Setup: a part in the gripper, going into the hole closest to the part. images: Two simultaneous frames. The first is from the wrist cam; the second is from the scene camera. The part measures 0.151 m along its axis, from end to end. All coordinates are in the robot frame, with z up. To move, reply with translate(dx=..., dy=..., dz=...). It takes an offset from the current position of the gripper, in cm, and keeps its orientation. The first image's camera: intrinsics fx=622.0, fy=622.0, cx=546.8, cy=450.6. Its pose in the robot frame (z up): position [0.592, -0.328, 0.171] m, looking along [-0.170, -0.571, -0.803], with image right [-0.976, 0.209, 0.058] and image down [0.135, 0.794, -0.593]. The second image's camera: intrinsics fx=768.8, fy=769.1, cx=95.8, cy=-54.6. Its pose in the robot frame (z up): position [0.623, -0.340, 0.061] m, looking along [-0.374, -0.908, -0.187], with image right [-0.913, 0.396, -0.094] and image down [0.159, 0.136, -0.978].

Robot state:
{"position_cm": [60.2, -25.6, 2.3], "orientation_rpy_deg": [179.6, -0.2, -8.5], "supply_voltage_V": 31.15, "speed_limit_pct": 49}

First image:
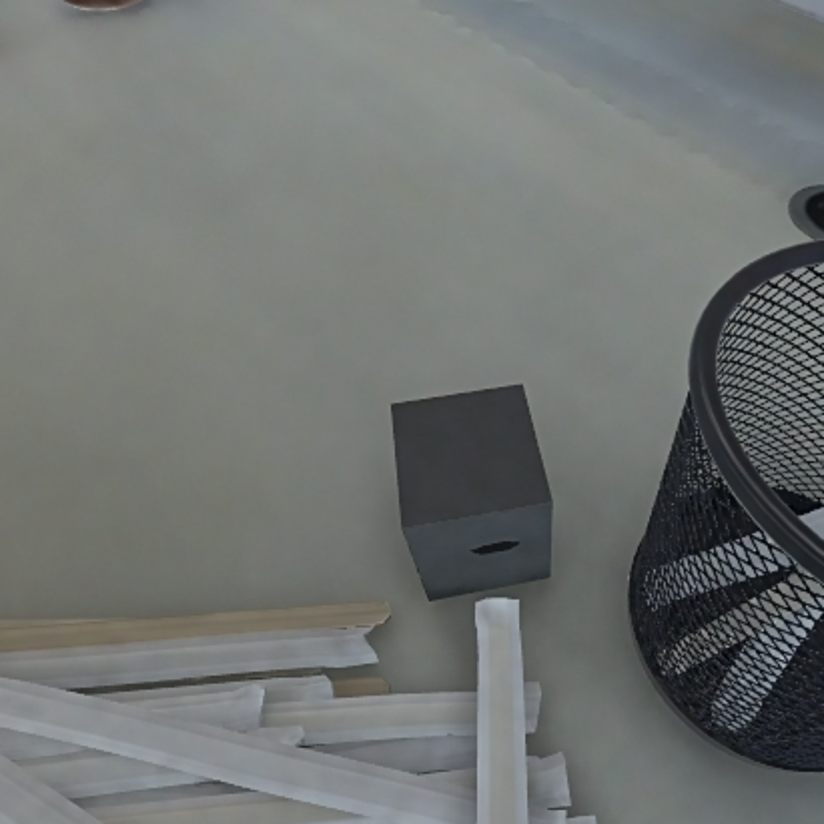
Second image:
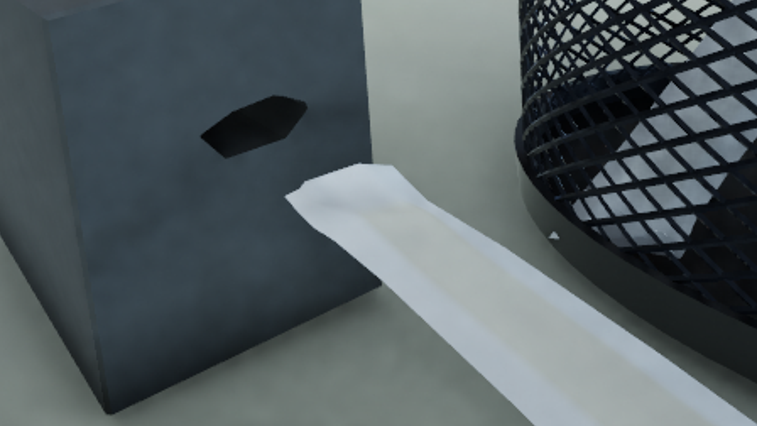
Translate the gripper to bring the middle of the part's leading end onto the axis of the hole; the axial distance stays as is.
translate(dx=-0.2, dy=0.0, dz=-0.1)
